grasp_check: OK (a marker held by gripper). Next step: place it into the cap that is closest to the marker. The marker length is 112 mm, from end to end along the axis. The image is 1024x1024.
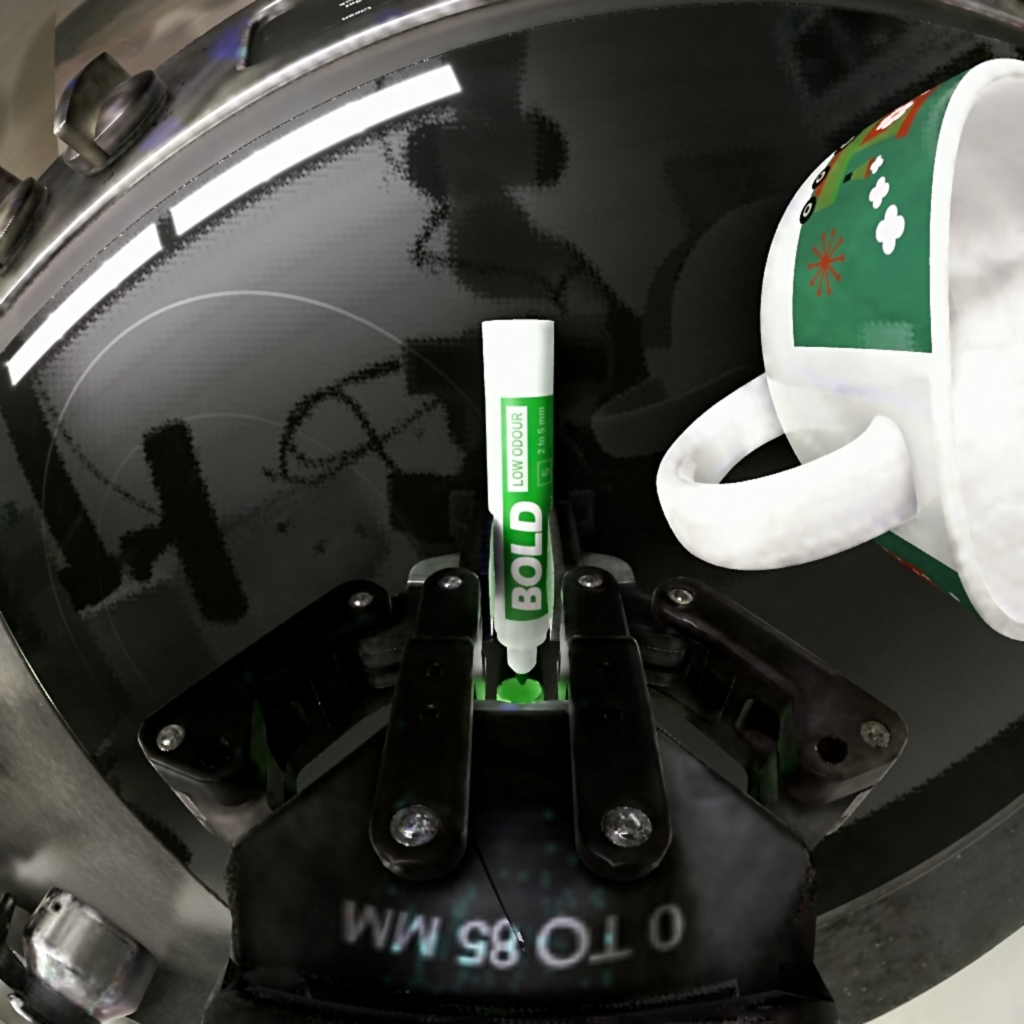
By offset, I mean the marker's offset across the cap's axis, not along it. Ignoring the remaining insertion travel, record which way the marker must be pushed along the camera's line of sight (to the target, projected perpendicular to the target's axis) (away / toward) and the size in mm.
Toward, 2.6 mm
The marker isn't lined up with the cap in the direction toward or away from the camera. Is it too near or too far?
Too far
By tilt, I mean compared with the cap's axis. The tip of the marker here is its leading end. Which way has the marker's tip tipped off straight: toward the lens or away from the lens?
Away from the lens, by 2°.
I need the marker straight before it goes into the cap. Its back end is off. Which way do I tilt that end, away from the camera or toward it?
Away from the camera.
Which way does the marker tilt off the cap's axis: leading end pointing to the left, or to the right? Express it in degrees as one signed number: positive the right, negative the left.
0
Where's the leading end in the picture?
(522, 683)
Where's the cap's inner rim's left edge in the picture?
(499, 689)
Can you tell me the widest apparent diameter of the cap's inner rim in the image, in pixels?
42 px
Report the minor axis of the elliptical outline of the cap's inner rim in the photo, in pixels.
25 px
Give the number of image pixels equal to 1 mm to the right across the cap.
3.1
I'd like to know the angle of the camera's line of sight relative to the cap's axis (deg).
52°
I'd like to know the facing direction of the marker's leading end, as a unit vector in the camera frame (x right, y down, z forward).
[0.02, 0.94, 0.33]
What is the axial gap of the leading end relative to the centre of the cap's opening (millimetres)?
0.8 mm
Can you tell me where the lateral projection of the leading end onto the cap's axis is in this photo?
(520, 688)
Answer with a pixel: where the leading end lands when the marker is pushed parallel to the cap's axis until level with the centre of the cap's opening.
(522, 685)
